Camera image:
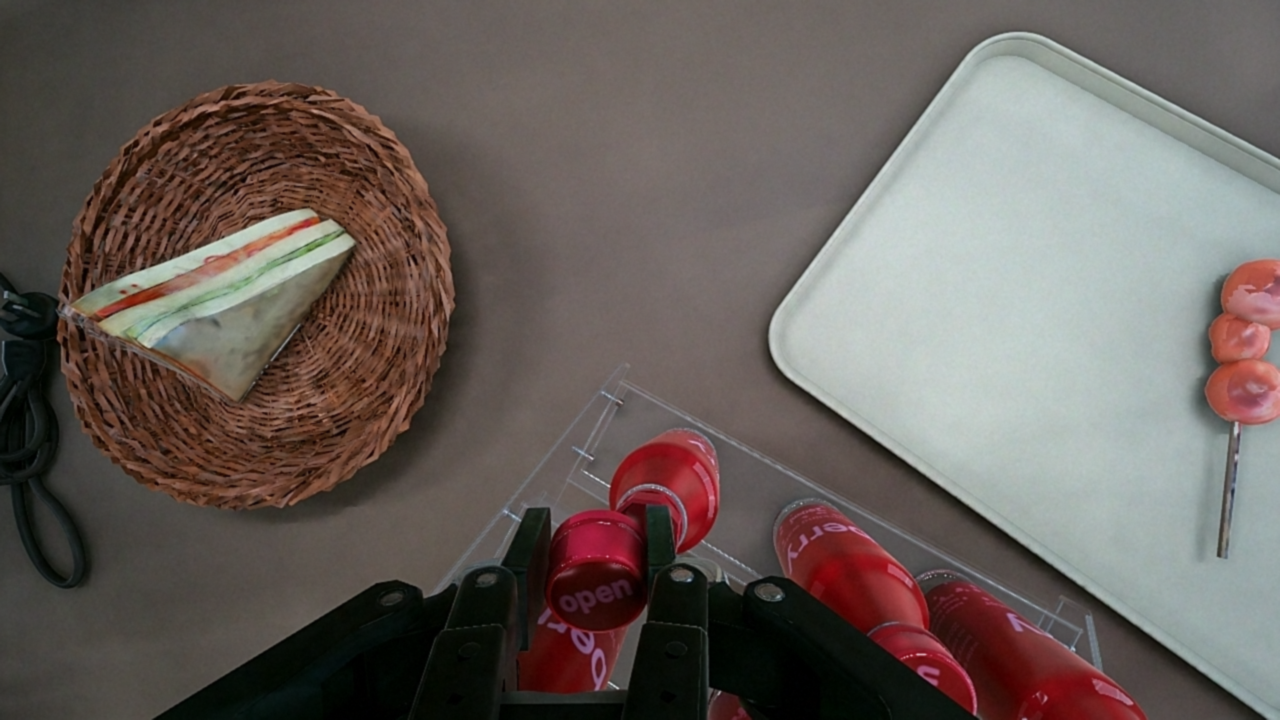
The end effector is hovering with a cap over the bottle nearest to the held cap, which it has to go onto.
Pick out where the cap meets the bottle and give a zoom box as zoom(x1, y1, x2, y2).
zoom(500, 480, 720, 700)
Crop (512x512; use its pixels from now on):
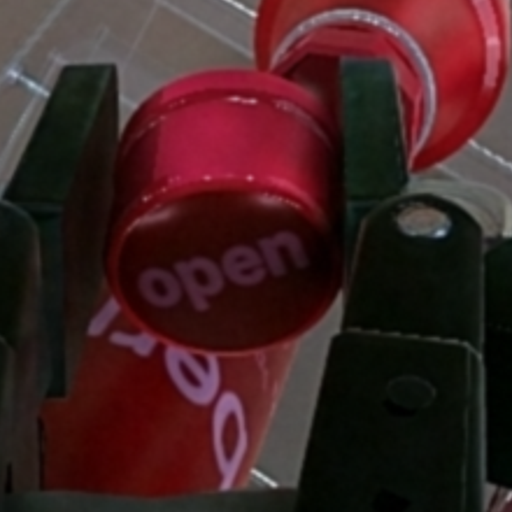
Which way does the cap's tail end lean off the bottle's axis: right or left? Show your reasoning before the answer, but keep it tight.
Leading end at (232, 163)
10 mm back along its center line: (228, 223)
If it were straight, that would be at (213, 186)
The difference has a component of 12.9 px right
At about 8.23 px/mm, that's 12.9 / 8.23 = 1.6 mm
Its tail end leans asin(1.6 / 10) = 9° that way, so its leading end points left
Answer: Right
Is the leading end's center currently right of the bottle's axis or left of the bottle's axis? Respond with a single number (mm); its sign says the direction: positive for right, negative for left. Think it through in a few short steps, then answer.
Leading end at (232, 163), bottle at (331, 127)
Gap along the axis ≈ 15.7 mm
Pushed straight on, it lands at (258, 131)
Its miss has a component of 73.0 px left
Scale that way ≈ 7.09 px/mm
Offset = 73.0 / 7.09 = 10.3 mm
Answer: -10.3
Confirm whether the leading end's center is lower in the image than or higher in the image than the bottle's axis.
Lower
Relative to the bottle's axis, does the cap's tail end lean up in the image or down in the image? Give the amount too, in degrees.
27 degrees down
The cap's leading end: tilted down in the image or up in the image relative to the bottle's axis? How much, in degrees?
27 degrees up
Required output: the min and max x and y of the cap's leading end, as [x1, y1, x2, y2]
[116, 68, 347, 250]
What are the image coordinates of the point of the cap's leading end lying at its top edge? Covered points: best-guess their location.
(230, 68)
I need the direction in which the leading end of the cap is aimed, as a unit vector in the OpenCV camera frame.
[-0.02, -0.37, 0.93]
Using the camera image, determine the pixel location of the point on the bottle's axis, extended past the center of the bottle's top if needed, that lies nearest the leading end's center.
(312, 159)
